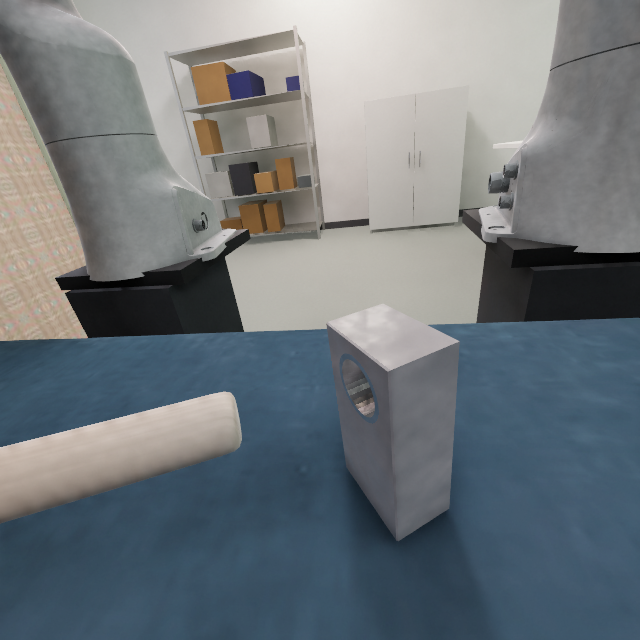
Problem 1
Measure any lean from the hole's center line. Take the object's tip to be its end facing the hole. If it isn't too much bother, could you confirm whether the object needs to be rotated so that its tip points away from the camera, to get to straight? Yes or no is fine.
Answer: Yes
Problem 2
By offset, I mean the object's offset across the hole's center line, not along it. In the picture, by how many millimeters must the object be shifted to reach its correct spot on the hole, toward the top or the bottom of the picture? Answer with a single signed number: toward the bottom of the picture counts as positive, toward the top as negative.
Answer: +4 mm
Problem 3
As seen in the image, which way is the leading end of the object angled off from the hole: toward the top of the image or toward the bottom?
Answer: bottom
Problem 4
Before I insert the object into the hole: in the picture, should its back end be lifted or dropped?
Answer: Dropped
